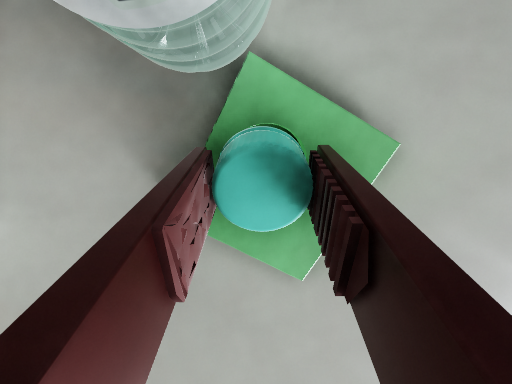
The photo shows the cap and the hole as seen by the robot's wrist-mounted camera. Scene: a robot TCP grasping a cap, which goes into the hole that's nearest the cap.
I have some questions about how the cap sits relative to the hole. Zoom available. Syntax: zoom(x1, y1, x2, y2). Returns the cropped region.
zoom(180, 100, 330, 250)
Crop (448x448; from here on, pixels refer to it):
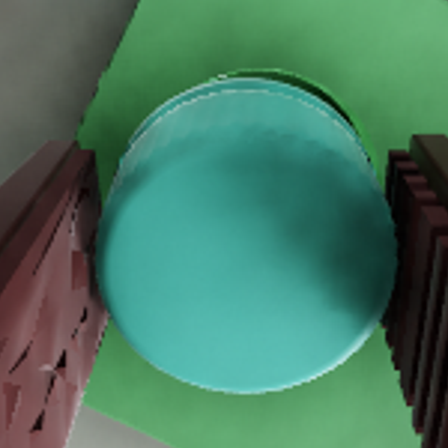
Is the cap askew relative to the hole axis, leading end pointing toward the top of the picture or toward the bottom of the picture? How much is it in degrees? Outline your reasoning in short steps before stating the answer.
Leading end at [244, 211]
10 mm back along its center line: [244, 247]
If it were straight, that would be at [244, 227]
The difference has a component of 20.2 px toward the bottom of the picture
At about 8.66 px/mm, that's 20.2 / 8.66 = 2.3 mm
Its rear end leans asin(2.3 / 10) = 13° that way, so its leading end points toward the top of the picture
Answer: 13 deg up
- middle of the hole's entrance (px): [259, 196]
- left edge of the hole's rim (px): [138, 195]
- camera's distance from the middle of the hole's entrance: 9.4 cm
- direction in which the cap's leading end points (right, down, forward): [0.01, -0.50, 0.87]
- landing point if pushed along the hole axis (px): [243, 197]
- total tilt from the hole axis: 14 deg
